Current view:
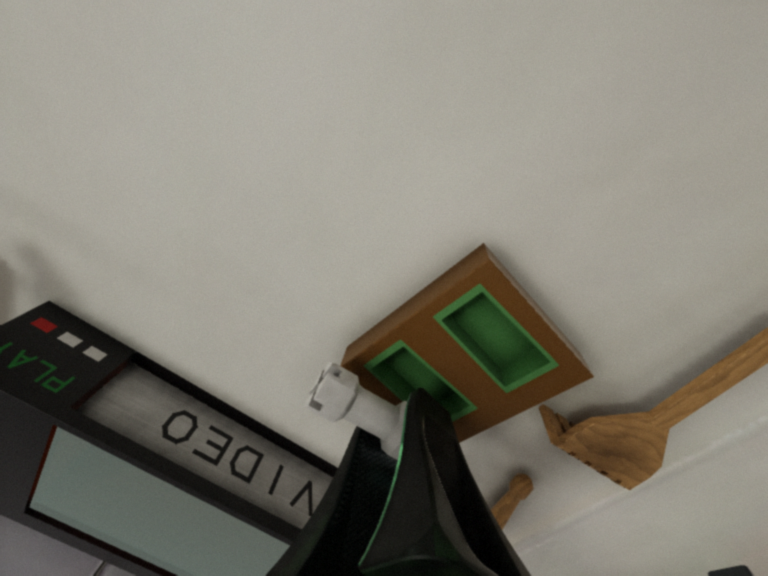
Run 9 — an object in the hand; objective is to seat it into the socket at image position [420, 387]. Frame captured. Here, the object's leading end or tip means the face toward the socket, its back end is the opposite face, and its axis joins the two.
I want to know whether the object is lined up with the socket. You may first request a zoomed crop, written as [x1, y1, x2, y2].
[160, 190, 510, 540]
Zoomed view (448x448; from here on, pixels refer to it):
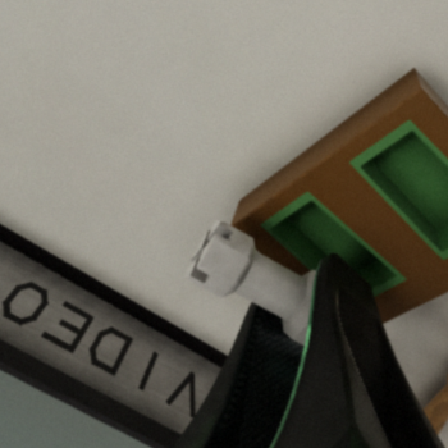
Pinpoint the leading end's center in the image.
x=268, y=256
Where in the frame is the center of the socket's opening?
x=332, y=253
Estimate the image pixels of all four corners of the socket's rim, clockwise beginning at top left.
x=267, y=230, x=313, y=198, x=397, y=275, x=349, y=301
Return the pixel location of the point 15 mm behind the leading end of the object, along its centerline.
x=261, y=290
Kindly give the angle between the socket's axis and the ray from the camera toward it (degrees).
43.9
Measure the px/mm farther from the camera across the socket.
2.0
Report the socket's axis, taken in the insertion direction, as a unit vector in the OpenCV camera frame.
[0.13, -0.47, 0.87]
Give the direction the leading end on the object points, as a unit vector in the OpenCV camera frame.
[0.12, -0.48, 0.87]
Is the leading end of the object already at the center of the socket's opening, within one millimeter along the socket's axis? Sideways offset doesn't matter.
No
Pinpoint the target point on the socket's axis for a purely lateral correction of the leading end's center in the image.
x=331, y=279
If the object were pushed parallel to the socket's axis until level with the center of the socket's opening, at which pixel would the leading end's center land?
x=273, y=231
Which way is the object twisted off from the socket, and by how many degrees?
Counterclockwise, 12.8°
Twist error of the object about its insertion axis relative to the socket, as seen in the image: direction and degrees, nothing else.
counterclockwise 12.8°
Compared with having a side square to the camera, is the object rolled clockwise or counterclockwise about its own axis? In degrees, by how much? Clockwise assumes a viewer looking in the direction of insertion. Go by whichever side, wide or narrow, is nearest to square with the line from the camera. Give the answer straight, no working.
22.8° clockwise
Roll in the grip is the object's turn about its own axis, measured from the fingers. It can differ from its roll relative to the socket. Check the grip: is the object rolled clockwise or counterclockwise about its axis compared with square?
Counterclockwise
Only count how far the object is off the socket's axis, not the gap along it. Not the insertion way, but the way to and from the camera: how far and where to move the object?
6.1 mm farther from the camera
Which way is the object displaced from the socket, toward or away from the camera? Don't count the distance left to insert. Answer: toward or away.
toward
